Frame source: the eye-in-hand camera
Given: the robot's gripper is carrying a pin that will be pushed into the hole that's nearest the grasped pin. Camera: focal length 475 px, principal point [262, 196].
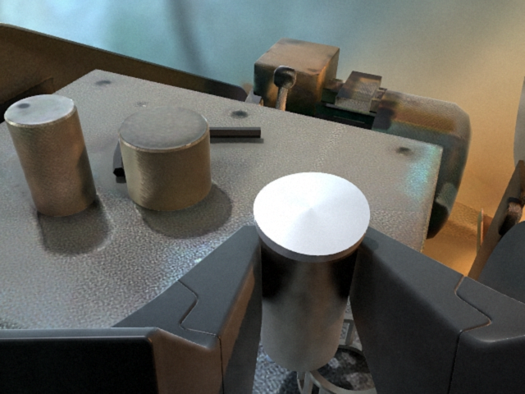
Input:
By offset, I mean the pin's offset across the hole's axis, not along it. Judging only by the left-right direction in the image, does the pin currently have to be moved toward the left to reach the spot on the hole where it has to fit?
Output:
No
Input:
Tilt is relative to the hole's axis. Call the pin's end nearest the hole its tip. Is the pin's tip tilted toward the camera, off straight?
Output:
No.
